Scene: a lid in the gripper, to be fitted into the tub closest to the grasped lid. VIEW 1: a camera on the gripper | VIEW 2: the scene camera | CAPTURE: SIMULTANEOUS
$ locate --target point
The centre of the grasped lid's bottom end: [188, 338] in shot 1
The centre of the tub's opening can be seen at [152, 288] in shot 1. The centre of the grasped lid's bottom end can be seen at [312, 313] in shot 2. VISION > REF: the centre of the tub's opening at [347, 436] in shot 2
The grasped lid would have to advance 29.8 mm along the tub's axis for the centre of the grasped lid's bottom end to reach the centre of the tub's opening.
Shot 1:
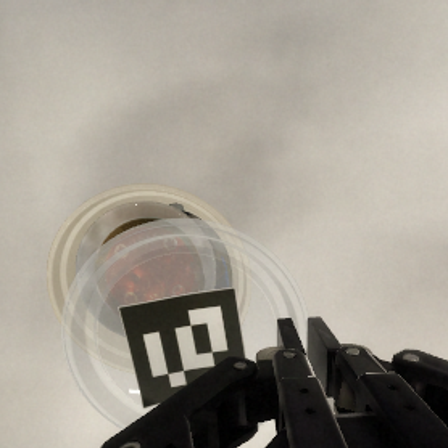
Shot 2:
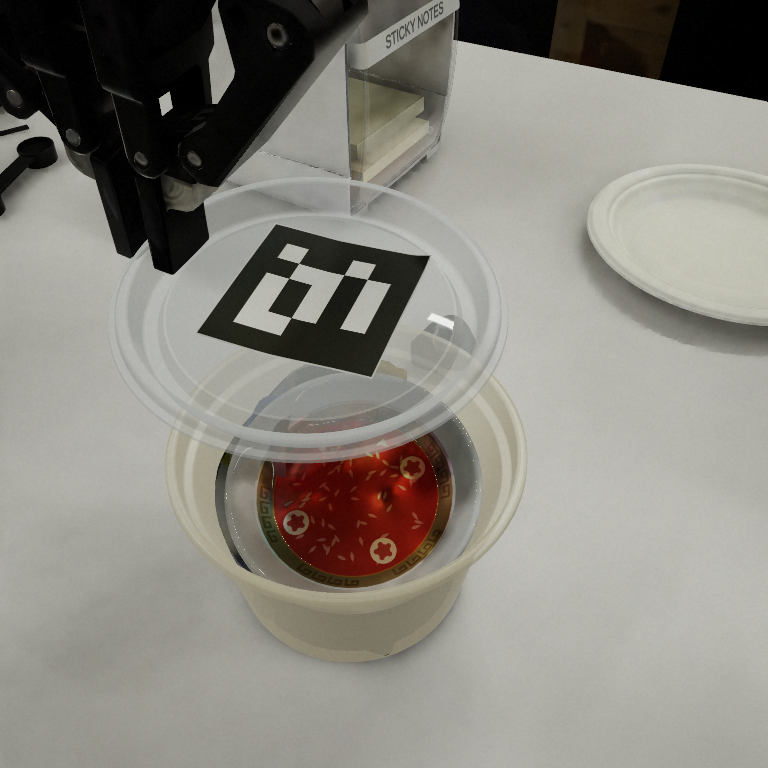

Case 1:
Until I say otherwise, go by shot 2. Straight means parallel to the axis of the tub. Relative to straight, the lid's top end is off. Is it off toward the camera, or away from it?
toward

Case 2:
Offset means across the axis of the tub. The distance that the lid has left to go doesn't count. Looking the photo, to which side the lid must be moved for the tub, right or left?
Right

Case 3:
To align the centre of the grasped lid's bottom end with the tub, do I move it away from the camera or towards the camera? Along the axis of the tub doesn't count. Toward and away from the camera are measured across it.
towards

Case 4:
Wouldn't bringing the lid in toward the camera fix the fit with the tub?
Yes

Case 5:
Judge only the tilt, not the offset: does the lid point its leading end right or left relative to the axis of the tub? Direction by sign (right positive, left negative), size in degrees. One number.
-1

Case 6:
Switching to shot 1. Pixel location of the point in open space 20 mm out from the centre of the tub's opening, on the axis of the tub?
[146, 300]

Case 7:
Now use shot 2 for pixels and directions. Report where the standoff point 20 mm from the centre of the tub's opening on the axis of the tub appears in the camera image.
[345, 393]

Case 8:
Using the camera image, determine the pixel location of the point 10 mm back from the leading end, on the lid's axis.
[311, 290]

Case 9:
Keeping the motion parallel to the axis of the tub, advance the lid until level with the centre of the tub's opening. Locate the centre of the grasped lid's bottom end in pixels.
[317, 379]

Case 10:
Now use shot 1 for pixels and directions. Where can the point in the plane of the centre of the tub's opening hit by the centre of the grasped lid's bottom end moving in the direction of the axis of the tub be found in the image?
[191, 315]
